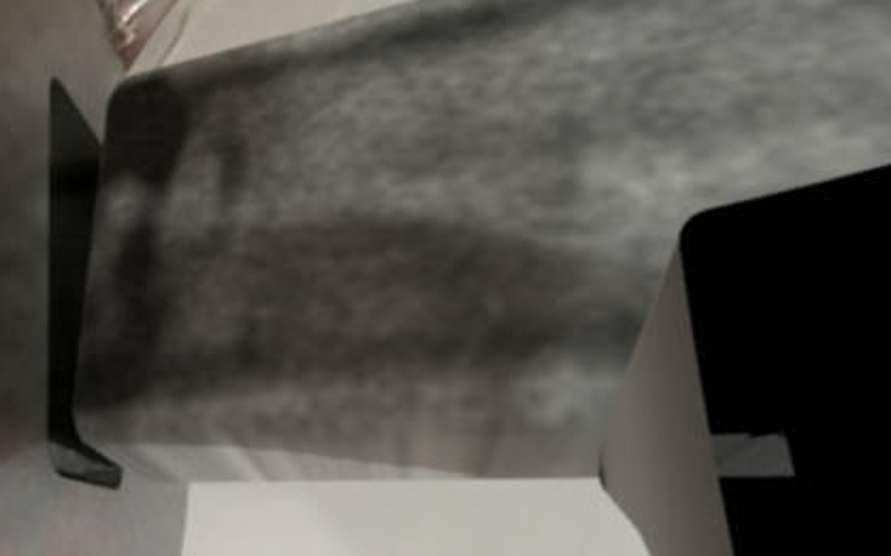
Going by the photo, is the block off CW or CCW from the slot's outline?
It's off 7° CW.

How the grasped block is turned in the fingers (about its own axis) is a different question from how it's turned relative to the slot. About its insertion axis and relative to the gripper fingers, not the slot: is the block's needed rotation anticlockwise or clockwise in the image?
anticlockwise

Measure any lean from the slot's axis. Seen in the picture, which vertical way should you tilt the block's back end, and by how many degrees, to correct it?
Up, 2°

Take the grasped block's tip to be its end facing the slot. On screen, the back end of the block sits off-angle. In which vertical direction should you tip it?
Up

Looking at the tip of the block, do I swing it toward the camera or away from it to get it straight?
Toward

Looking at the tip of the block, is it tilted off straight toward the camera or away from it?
Away
